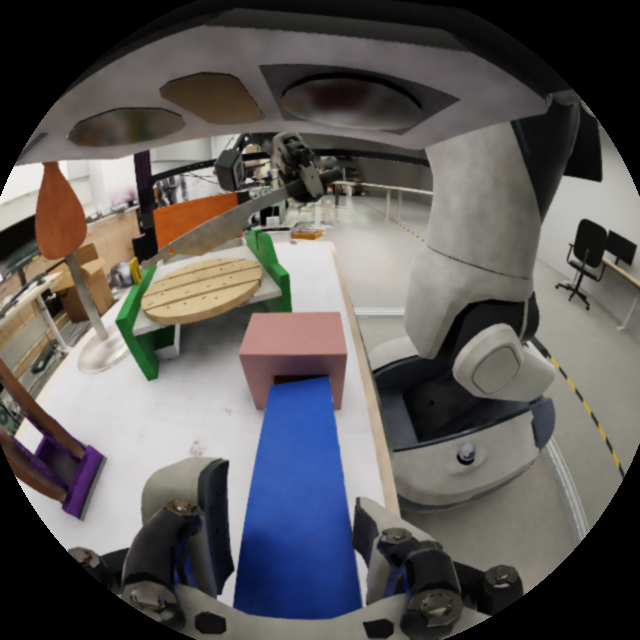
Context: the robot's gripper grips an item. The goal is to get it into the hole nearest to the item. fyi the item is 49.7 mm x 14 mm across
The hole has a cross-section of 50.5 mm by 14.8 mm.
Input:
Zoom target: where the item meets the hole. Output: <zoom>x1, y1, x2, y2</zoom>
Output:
<zoom>180, 320, 460, 600</zoom>
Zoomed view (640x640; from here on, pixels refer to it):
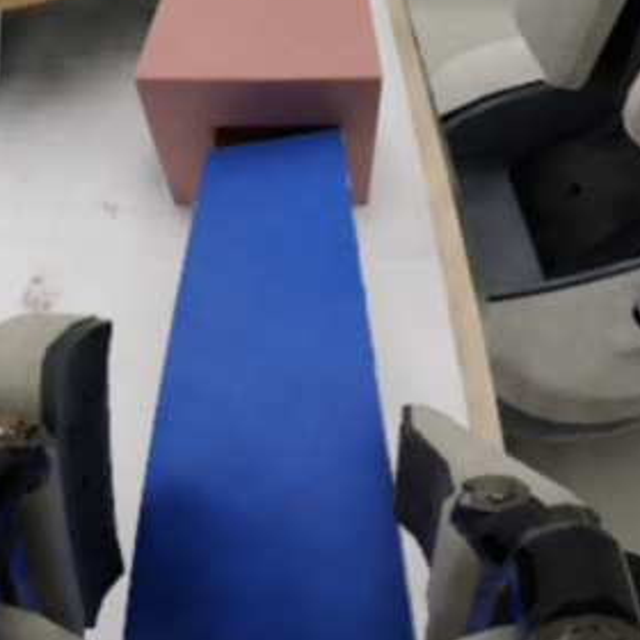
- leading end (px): (276, 154)
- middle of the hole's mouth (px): (276, 139)
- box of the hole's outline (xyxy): [207, 125, 343, 150]
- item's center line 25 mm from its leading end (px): (275, 197)
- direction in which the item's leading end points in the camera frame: [-0.05, -0.34, 0.94]
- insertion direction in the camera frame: [-0.03, -0.57, 0.82]
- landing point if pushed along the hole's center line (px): (277, 139)

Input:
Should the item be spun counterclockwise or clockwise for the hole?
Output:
Clockwise

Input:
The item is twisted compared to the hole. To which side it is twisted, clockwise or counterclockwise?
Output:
Counterclockwise

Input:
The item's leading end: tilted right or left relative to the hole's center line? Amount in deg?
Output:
0°

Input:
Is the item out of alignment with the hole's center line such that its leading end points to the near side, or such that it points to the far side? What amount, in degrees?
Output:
far side, 15°

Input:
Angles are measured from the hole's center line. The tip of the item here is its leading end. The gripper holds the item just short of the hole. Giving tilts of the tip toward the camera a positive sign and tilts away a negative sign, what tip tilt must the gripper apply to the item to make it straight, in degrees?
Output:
+15°
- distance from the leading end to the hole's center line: 0.5 mm
